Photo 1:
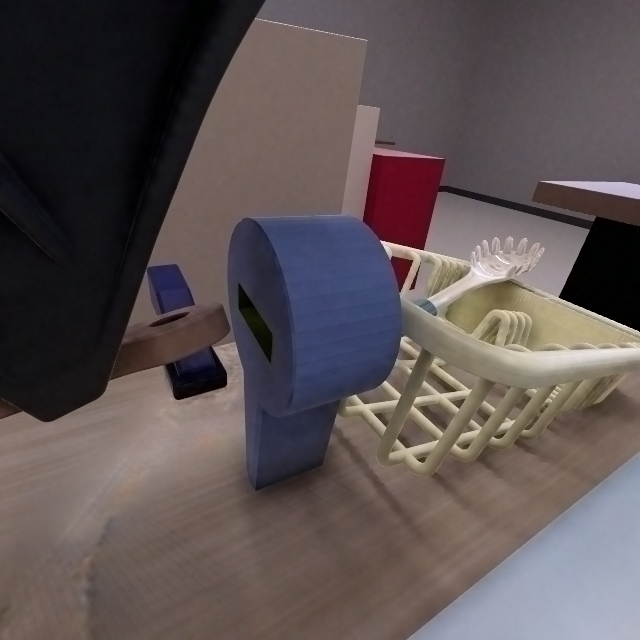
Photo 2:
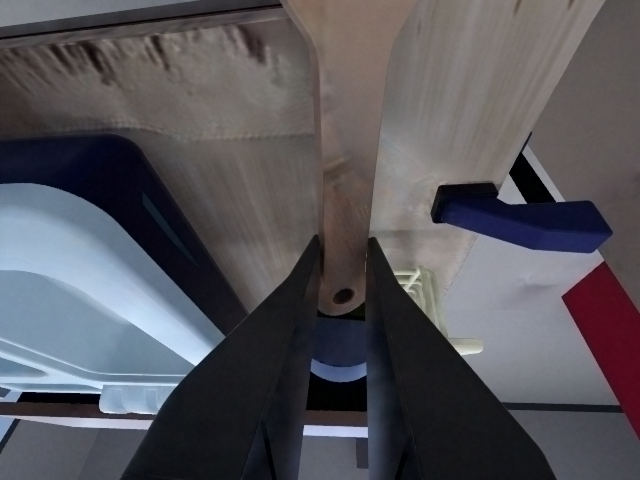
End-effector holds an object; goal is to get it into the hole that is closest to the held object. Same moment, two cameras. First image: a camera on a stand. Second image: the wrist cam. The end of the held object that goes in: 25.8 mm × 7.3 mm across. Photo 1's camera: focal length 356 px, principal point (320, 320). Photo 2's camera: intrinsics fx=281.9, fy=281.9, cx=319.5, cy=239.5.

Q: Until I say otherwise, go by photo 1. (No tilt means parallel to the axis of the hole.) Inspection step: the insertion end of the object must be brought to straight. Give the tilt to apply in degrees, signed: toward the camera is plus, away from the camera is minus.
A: -7°
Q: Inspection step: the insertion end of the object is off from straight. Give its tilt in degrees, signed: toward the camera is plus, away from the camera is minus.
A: 7°
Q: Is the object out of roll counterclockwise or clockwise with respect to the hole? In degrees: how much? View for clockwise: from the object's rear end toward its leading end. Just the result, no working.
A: counterclockwise, 24°
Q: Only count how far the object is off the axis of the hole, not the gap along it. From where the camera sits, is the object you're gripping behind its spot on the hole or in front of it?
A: In front
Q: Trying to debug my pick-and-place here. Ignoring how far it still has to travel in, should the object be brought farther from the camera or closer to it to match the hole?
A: Farther
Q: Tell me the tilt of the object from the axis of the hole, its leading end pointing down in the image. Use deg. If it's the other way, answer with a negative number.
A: -10
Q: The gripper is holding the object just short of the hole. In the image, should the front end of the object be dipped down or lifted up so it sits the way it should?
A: down
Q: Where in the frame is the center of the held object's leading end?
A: (226, 315)
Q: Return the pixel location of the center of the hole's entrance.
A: (253, 320)
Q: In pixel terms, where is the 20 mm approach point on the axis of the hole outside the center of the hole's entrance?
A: (175, 332)
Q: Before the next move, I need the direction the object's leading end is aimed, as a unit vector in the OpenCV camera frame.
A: [0.88, -0.33, 0.33]
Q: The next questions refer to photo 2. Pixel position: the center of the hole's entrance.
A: (340, 309)
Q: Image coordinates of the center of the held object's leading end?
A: (340, 308)
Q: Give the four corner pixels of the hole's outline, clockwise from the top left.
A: (314, 299), (368, 303), (368, 321), (311, 316)
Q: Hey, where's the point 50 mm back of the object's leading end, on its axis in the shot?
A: (344, 222)
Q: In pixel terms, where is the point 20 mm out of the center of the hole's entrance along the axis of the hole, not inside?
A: (341, 290)
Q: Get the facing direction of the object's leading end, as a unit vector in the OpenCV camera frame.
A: [0.02, 0.78, 0.63]
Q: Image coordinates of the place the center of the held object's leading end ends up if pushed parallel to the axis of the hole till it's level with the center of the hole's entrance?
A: (340, 315)
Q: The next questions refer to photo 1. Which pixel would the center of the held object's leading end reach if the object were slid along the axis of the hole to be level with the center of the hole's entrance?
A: (253, 311)
